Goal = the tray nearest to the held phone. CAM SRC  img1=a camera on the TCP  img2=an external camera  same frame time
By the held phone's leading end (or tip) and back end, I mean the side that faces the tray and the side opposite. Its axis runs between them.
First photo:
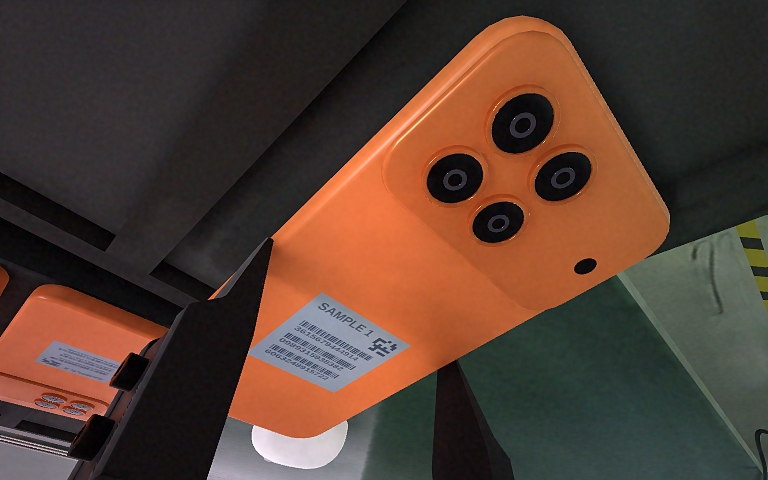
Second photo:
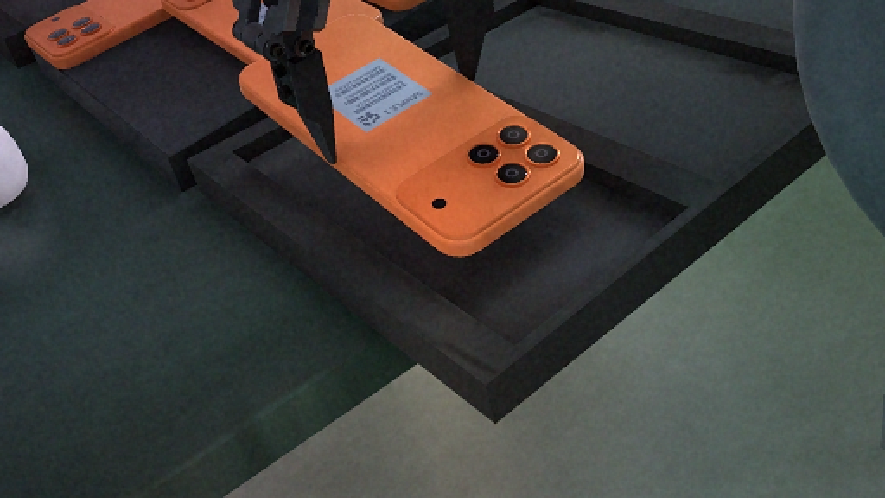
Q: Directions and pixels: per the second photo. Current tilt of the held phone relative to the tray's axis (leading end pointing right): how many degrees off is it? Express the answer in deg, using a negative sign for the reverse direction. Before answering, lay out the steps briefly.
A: Leading end at [402, 129]
10 mm back along its center line: [400, 111]
If it were straight, that would be at [397, 110]
The difference has a component of 2.3 px right
At about 2.27 px/mm, that's 2.3 / 2.27 = 1.0 mm
Its back end leans asin(1.0 / 10) = 6° that way, so its leading end points left
Answer: -6
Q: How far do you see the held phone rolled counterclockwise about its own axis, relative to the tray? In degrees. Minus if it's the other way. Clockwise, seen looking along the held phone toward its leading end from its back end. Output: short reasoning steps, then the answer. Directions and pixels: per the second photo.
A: Across its leading end, its midline runs from [334, 169] to [466, 91]
Matched to the tray, that would run from [333, 169] to [466, 92]
So it's rolled about 1° counterclockwise
Answer: +1
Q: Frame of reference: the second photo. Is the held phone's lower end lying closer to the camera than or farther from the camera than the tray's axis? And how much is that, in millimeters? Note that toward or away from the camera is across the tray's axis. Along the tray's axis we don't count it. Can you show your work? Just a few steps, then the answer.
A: The second photo: leading end at [402, 129], tray at [434, 180]
The first photo: leading end at [369, 298], tray at [395, 224]
Let g be the gap along the axis, d the offset away from the second photo's camera, and s the offset to the right in the second photo
s ≈ -8.3 mm
In the second photo it looks 25.8 mm out along the axis: 0.84 g + 0.54 d + 0.01 s = 25.8
In the first photo it looks -6.0 mm across the axis (right is positive): -0.96 d - 0.29 s = -6.0
Solving: g = 25.2 mm, d = 8.8 mm
Answer: Farther, 8.8 mm
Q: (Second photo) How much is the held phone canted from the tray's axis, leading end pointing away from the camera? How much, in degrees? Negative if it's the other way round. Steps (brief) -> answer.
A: If it were straight, the held phone would be seen about 60° from end-on
It's seen about 51° from end-on
Its back end leans 60 - 51 = 9° closer to the camera, so its leading end points farther from the camera
Answer: +9
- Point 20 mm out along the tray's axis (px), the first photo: [391, 268]
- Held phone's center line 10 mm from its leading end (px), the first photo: [370, 322]
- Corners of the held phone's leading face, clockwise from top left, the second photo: [233, 89], [359, 22], [594, 174], [458, 268]
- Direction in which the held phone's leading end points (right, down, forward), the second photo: [0.07, 0.69, 0.72]
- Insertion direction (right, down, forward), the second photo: [0.20, 0.78, 0.59]
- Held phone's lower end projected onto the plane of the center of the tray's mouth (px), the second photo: [414, 175]
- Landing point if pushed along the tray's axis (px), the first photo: [377, 242]
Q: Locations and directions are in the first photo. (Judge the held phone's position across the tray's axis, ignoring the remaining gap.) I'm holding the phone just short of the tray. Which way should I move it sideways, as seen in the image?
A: Right.
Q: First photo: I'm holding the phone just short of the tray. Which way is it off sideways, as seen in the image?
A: Left.
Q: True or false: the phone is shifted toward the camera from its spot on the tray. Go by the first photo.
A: False
